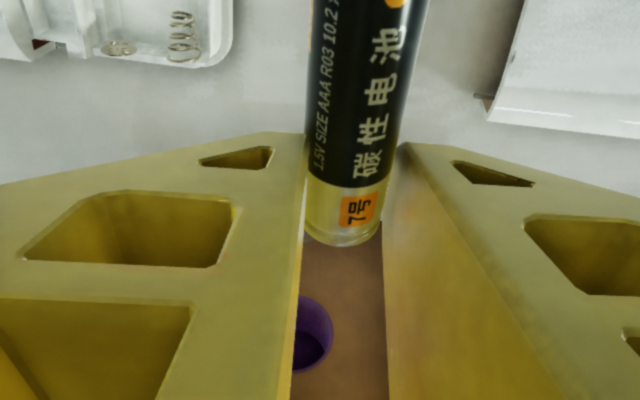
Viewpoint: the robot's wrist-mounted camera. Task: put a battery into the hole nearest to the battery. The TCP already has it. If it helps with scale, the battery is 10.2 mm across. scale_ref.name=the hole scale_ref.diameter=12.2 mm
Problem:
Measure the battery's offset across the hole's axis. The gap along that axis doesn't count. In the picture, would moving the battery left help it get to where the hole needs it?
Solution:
Yes

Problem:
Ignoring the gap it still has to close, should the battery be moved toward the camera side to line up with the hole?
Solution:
Yes

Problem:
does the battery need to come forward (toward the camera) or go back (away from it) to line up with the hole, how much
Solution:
forward, 5.1 mm

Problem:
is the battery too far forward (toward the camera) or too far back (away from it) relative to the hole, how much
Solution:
too far back, 5.1 mm

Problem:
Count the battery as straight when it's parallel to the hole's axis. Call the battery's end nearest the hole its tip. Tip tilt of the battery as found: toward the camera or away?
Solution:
As found, the tip is tilted 9° toward the camera.

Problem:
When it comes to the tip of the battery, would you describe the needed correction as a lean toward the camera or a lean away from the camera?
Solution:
Away
